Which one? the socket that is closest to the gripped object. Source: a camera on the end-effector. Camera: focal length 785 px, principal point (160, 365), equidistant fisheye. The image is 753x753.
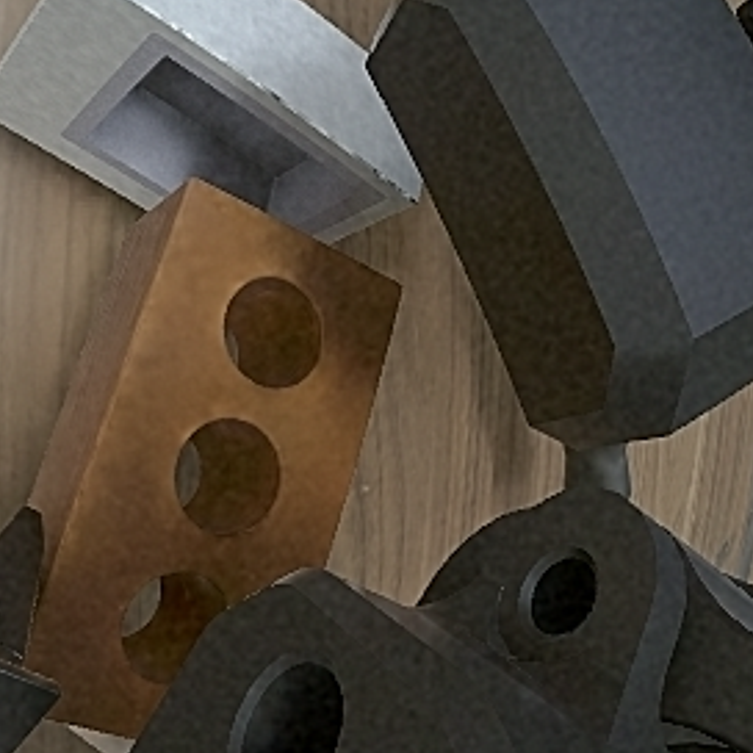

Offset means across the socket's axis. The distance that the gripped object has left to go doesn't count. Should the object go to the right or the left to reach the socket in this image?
The left

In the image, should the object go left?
Yes

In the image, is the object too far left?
No

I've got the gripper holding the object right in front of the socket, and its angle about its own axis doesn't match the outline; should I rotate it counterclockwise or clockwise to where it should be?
Rotate it 6° clockwise.

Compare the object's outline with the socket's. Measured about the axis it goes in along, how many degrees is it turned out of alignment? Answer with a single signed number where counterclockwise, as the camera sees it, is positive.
+6 degrees

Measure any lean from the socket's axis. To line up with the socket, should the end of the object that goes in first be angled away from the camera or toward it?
away
